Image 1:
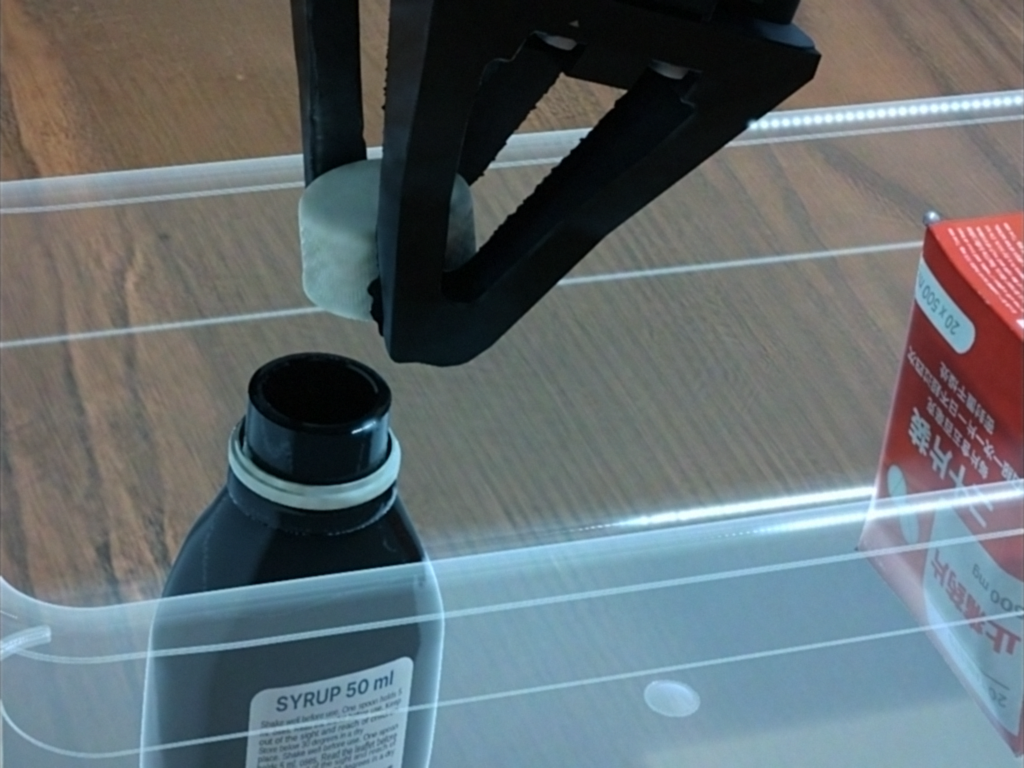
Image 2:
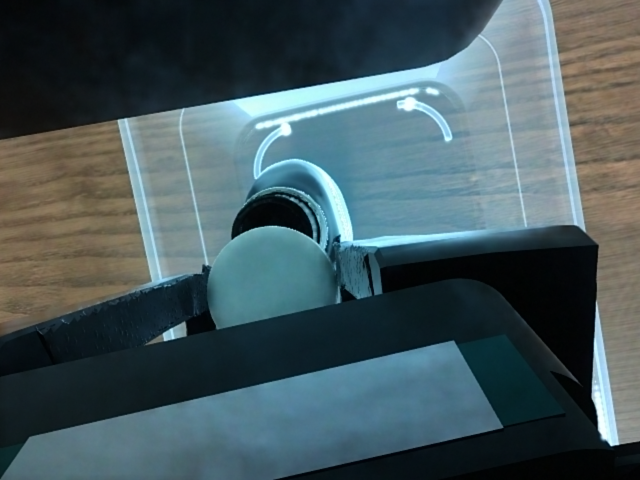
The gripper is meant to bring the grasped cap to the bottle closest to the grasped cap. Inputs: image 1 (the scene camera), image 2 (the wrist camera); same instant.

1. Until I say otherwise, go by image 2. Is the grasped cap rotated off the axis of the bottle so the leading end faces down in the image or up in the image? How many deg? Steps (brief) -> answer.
Leading end at [279, 288]
10 mm back along its center line: [274, 290]
If it were straight, that would be at [270, 296]
The difference has a component of 6.5 px up in the image
At about 4.3 px/mm, that's 6.5 / 4.3 = 1.5 mm
Its rear end leans asin(1.5 / 10) = 9° that way, so its leading end points down in the image
So: 9° down

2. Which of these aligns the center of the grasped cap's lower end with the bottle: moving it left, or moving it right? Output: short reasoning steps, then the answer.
Leading end at [279, 288], bottle at [271, 237]
Gap along the axis ≈ 18.7 mm
Pushed straight on, it lands at [292, 275]
Its miss has a component of 20.5 px right
Scale that way ≈ 3.4 px/mm
Offset = 20.5 / 3.4 = 6.0 mm
So: left

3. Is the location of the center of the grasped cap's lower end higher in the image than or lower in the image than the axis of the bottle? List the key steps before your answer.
Leading end at [279, 288], bottle at [271, 237]
Gap along the axis ≈ 18.7 mm
Pushed straight on, it lands at [292, 275]
Its miss has a component of 38.4 px down in the image
Scale that way ≈ 3.43 px/mm
Offset = 38.4 / 3.43 = 11.2 mm
So: lower

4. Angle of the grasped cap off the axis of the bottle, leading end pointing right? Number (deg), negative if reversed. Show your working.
Leading end at [279, 288]
10 mm back along its center line: [274, 290]
If it were straight, that would be at [270, 296]
The difference has a component of 3.8 px right
At about 4.28 px/mm, that's 3.8 / 4.28 = 0.9 mm
Its rear end leans asin(0.9 / 10) = 5° that way, so its leading end points left
So: -5

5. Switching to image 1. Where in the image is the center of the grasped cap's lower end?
[391, 278]

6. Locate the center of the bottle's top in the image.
[320, 390]

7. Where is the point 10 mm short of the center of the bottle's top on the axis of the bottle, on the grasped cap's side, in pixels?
[325, 341]

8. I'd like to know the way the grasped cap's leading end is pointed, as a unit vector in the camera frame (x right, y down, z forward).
[0.05, 0.85, 0.52]

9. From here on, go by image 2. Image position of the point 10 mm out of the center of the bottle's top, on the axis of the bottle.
[263, 240]

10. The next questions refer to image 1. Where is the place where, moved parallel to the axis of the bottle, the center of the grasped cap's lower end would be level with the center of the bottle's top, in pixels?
[381, 369]
